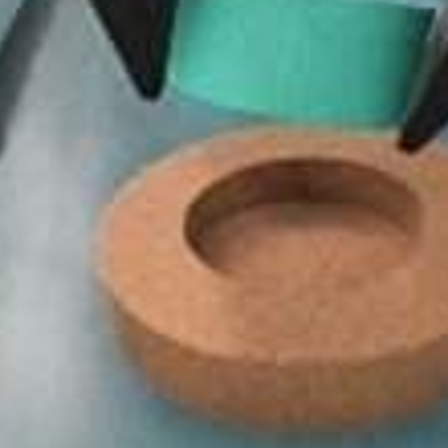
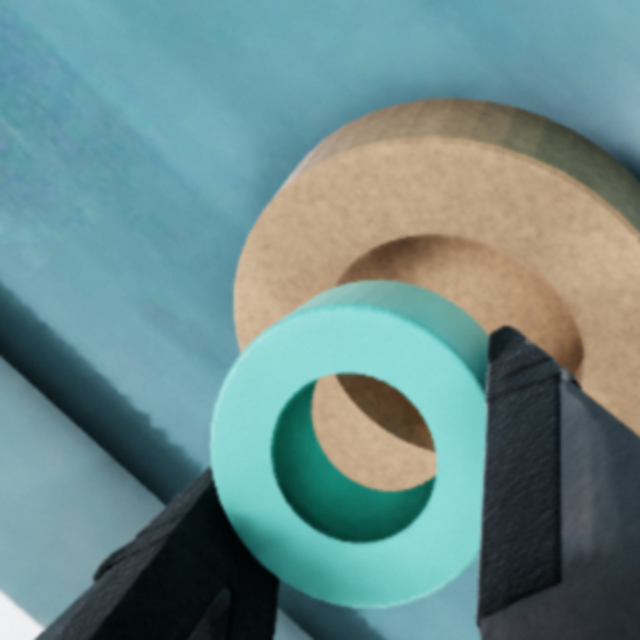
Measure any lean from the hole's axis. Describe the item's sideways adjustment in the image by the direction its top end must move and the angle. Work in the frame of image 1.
Left, 14°
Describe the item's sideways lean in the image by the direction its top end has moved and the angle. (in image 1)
Right, 14°
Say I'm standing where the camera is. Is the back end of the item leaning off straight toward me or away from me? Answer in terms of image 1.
Away
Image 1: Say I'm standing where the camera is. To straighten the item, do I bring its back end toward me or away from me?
Toward
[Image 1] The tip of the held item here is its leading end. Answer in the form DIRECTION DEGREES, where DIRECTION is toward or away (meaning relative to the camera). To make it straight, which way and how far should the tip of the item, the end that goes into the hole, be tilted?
away 17
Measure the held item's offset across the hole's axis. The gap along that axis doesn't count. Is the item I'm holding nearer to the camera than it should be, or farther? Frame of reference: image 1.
It's farther than it should be.
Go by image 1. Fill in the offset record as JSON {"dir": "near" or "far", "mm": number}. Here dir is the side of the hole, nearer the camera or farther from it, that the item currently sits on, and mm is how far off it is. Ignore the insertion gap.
{"dir": "far", "mm": 5}
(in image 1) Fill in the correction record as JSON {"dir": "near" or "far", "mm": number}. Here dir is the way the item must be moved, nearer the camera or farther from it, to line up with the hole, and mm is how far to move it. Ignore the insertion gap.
{"dir": "near", "mm": 5}
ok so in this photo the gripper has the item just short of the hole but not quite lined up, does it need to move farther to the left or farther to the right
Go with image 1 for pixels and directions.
farther to the right
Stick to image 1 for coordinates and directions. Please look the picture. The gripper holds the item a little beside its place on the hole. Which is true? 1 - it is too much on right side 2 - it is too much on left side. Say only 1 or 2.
2
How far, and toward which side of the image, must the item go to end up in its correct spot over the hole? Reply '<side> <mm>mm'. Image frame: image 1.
right 3mm
